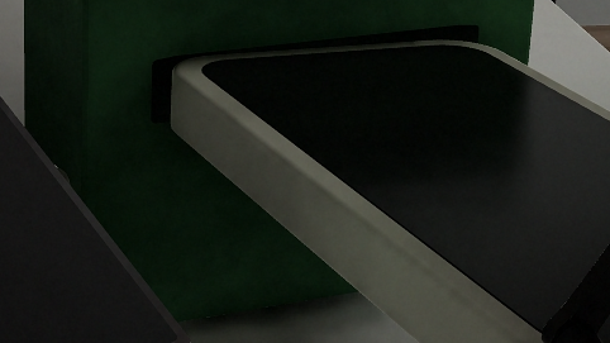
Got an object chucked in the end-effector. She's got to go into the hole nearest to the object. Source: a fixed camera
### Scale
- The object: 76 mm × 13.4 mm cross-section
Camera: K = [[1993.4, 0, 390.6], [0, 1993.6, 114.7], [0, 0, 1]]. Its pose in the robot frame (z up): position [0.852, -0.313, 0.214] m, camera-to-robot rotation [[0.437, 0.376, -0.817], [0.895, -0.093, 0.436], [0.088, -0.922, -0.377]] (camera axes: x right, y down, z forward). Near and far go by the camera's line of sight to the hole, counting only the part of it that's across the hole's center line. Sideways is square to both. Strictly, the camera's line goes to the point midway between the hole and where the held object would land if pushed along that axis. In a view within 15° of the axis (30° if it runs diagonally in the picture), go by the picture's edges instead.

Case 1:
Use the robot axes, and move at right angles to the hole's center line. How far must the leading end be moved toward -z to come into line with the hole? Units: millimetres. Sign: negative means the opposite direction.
-0.3
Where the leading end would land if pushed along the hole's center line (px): (318, 73)
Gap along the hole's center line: 1.0 mm
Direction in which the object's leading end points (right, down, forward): [-0.44, -0.30, 0.85]

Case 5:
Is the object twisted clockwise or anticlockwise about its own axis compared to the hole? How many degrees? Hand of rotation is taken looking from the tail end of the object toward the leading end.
Clockwise, 2°

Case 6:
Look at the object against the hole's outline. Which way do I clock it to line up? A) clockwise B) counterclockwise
B
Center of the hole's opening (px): (320, 71)

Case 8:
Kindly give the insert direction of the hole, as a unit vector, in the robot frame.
[-1.00, 0.00, 0.00]

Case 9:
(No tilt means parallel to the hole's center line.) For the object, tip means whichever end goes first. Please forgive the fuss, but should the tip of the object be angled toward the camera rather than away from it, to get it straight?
Yes

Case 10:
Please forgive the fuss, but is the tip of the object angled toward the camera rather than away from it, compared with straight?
No

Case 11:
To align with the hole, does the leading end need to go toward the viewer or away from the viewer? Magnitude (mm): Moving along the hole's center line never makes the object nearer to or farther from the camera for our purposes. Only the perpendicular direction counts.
Away, 0.1 mm
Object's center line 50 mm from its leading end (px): (425, 146)

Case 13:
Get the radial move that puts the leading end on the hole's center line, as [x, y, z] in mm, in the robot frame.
[0.0, 0.5, 0.3]

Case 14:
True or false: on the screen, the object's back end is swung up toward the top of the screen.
True

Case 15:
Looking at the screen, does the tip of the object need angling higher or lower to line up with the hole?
Higher
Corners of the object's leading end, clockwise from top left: (184, 55), (451, 37), (446, 93), (182, 114)
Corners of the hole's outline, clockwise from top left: (152, 58), (479, 22), (474, 84), (150, 123)
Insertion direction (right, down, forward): [-0.44, -0.38, 0.82]
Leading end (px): (320, 75)
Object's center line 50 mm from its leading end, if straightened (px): (424, 166)
